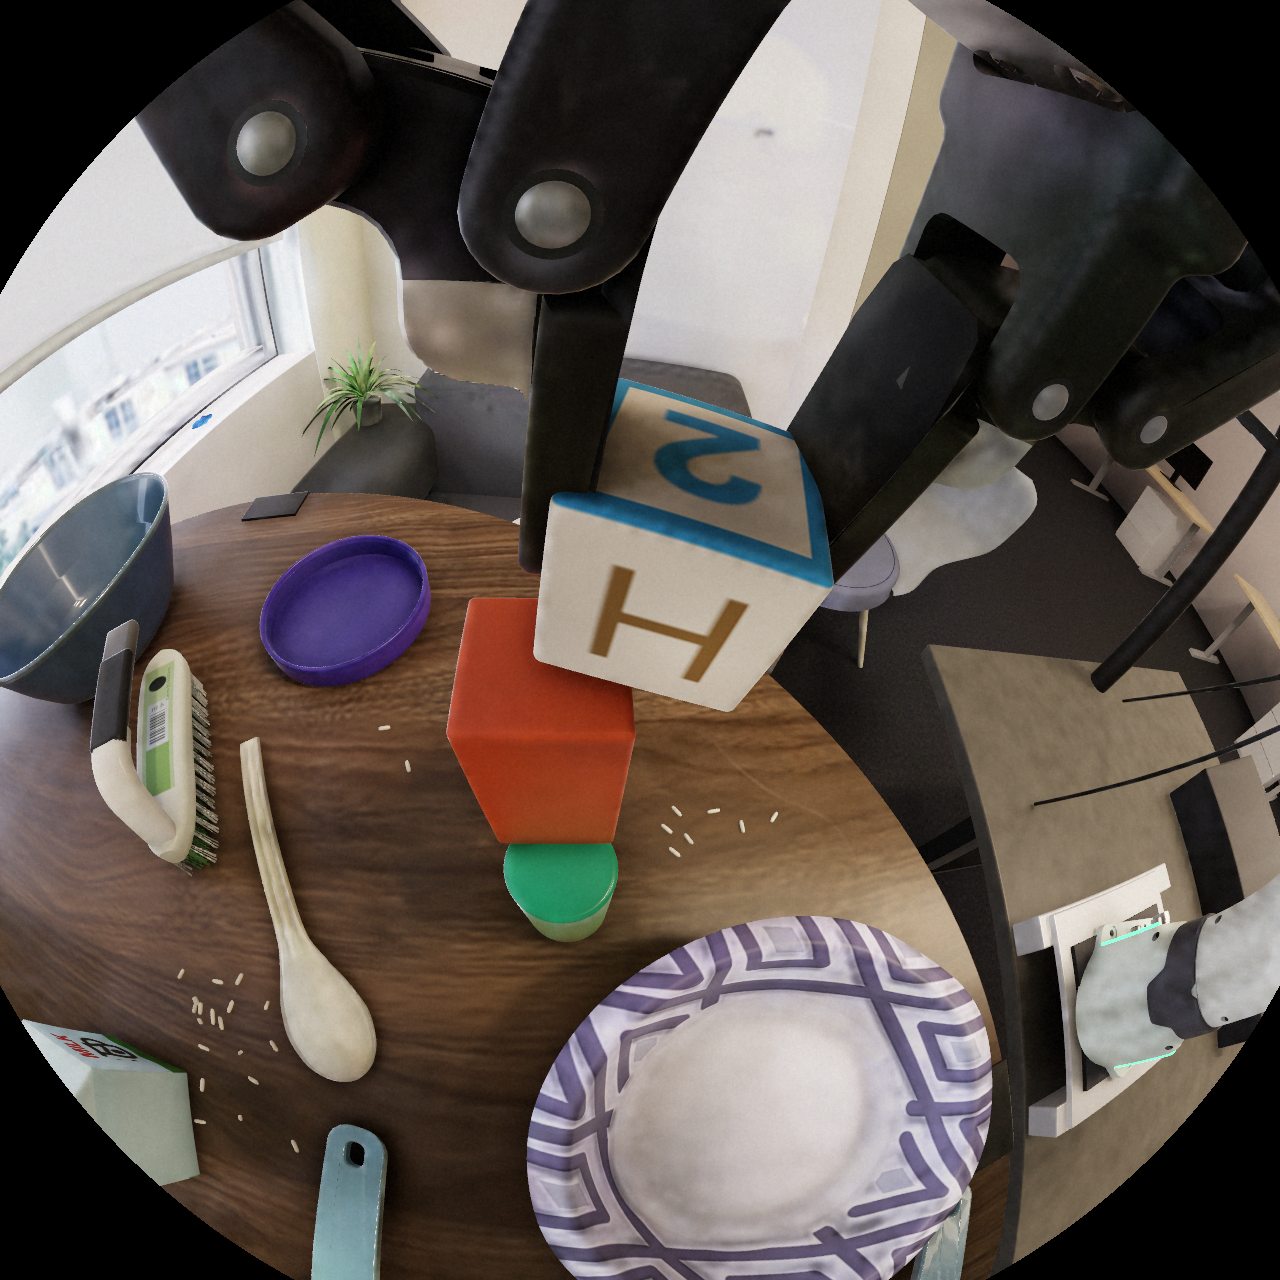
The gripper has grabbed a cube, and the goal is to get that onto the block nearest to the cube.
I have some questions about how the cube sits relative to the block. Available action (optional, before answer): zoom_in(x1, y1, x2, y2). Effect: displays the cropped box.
zoom_in(340, 310, 1040, 1010)
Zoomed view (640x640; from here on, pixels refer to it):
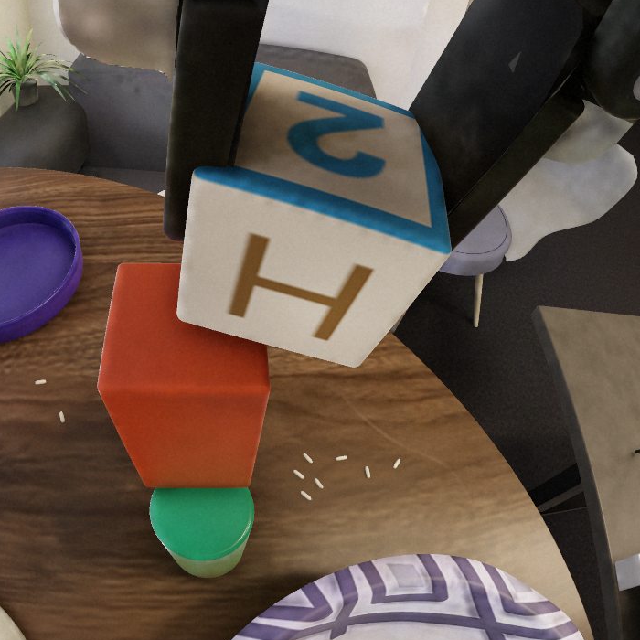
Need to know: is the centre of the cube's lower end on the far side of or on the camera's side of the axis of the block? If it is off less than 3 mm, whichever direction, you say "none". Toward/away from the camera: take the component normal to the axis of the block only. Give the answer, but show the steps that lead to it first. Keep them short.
Bottom at (283, 274), block at (185, 319)
Gap along the axis ≈ 8.0 mm
Pushed straight on, it lands at (278, 303)
Its miss has a component of 21.4 px away from the camera
Scale that way ≈ 4.26 px/mm
Offset = 21.4 / 4.26 = 5.0 mm
Final answer: Far side
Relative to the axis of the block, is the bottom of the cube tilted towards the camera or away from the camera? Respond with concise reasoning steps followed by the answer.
Bottom at (283, 274)
30 mm back along its center line: (338, 138)
If it were straight, that would be at (310, 123)
The difference has a component of 9.4 px towards the camera
At about 3.74 px/mm, that's 9.4 / 3.74 = 2.5 mm
Its tail end leans asin(2.5 / 30) = 5° that way, so its bottom points away from the camera
Final answer: Away
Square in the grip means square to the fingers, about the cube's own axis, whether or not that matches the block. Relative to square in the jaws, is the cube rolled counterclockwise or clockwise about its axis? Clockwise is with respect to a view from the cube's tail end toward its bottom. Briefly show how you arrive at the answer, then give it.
Across its bottom, its midline runs from (199, 251) to (363, 298)
Square in the fingers, that would run from (196, 267) to (362, 282)
So it's rolled about 13° clockwise
Final answer: Clockwise
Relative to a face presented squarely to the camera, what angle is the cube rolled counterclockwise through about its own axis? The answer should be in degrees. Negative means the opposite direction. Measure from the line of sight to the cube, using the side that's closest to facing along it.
8
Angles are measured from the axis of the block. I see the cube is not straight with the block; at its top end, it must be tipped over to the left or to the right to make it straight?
It must be tipped to the left.
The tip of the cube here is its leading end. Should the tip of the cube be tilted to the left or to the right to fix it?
The tip should be tilted to the right.
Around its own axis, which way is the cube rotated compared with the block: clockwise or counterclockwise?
Clockwise
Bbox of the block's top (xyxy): [93, 259, 272, 391]
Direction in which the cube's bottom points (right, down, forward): [-0.22, 0.55, 0.80]
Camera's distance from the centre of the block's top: 8.4 cm
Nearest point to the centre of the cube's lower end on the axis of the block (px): (183, 290)
